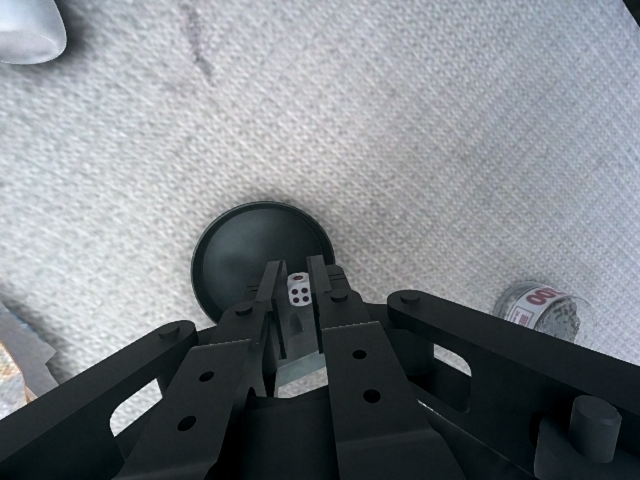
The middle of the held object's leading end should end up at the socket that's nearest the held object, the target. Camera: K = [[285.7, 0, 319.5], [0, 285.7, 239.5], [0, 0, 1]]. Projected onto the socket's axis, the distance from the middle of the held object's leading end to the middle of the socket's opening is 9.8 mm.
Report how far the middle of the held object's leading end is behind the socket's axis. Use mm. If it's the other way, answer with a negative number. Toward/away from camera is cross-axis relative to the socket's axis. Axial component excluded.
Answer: 2
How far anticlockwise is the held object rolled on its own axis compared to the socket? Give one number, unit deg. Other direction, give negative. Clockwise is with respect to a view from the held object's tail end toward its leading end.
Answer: -13
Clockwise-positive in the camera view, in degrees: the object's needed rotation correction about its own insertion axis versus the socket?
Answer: -13°
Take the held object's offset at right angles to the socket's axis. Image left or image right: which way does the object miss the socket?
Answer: Image right
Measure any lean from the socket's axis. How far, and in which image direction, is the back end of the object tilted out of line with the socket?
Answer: 9° to the right
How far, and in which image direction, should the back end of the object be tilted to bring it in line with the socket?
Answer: 9° to the left
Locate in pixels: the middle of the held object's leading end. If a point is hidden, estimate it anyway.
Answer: (301, 299)
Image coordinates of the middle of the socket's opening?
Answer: (287, 326)
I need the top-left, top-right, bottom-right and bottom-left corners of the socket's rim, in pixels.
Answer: (271, 322), (296, 312), (304, 330), (276, 342)
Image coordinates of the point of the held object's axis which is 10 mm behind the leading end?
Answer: (298, 279)
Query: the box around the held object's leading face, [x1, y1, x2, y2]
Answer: [289, 291, 314, 308]
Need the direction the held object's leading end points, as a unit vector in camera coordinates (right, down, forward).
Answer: [0.11, 0.93, 0.35]
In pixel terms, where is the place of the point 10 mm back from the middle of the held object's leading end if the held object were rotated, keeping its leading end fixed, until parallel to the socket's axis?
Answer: (296, 282)
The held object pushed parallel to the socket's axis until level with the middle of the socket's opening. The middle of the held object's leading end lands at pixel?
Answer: (306, 315)
